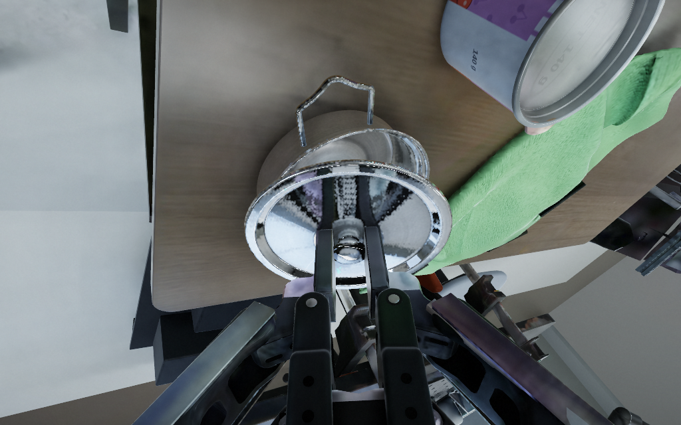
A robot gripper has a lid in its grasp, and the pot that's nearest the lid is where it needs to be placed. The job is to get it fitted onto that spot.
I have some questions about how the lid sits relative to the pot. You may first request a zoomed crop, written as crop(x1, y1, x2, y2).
crop(90, 0, 490, 400)
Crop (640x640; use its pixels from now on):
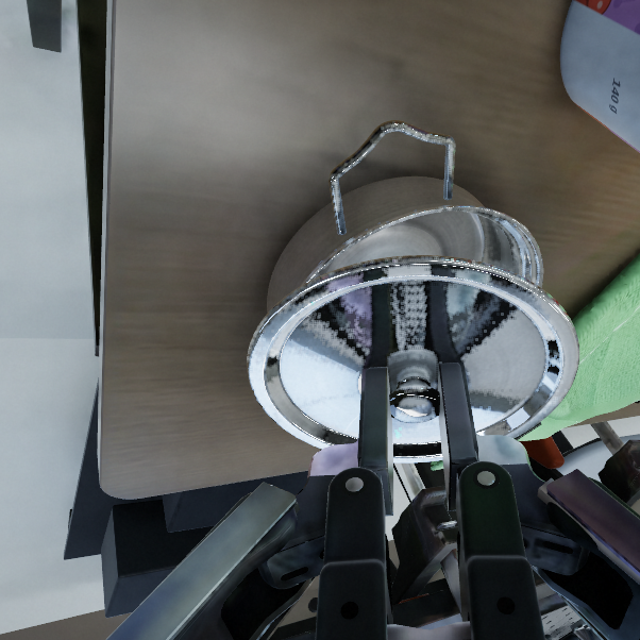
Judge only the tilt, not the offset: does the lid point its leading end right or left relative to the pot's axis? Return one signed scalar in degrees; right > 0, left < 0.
20.3
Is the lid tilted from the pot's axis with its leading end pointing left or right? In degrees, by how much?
Right, 20.3 degrees
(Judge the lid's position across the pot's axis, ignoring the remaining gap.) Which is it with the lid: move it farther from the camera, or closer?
Move it farther from the camera, 8.6 mm.
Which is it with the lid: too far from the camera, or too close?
Too close to the camera, 8.6 mm.
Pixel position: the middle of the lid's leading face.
[413, 375]
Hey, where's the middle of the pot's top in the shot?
[415, 334]
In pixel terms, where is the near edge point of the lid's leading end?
[362, 278]
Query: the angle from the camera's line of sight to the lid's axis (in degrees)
52.8 degrees
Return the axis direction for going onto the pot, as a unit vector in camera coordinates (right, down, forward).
[-0.40, -0.69, 0.60]
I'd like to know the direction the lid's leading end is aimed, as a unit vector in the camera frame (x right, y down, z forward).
[-0.03, -0.75, 0.66]
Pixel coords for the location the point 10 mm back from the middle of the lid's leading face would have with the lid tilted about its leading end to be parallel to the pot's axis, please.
[427, 400]
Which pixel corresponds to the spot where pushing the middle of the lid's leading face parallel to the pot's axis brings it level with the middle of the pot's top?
[388, 331]
